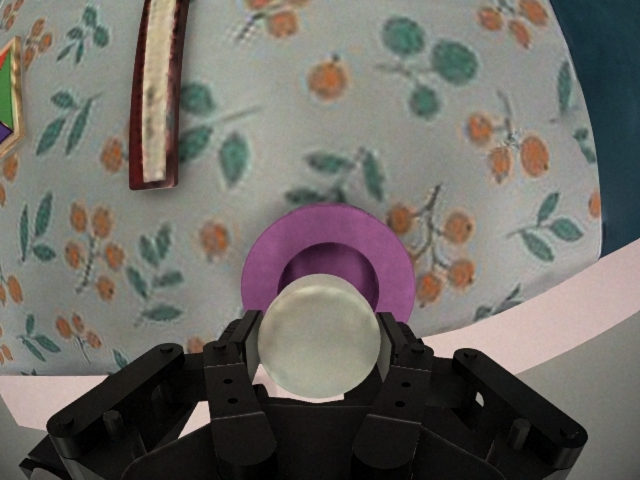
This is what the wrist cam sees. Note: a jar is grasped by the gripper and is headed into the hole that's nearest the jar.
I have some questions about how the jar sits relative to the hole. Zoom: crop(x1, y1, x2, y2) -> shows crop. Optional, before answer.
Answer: crop(190, 170, 430, 410)
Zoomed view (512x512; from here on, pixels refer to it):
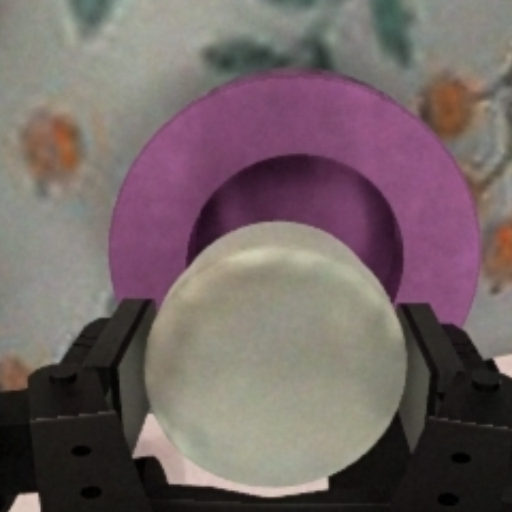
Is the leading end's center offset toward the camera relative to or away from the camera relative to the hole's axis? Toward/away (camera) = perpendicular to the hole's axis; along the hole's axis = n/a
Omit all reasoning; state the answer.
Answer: away
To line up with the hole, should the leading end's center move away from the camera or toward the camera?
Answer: toward
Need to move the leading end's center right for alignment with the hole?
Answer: yes
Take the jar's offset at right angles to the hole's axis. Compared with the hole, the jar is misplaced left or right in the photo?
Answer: Left
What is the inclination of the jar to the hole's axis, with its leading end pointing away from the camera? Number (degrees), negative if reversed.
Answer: 1
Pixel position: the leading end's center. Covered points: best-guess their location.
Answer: (275, 323)
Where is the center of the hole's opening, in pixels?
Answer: (294, 266)
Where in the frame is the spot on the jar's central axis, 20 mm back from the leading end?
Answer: (273, 359)
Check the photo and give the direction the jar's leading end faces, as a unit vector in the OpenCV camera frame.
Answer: [0.02, -0.15, 0.99]
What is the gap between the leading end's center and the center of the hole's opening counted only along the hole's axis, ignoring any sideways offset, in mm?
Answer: 19
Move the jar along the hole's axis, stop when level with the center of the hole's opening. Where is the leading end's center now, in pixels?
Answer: (277, 294)
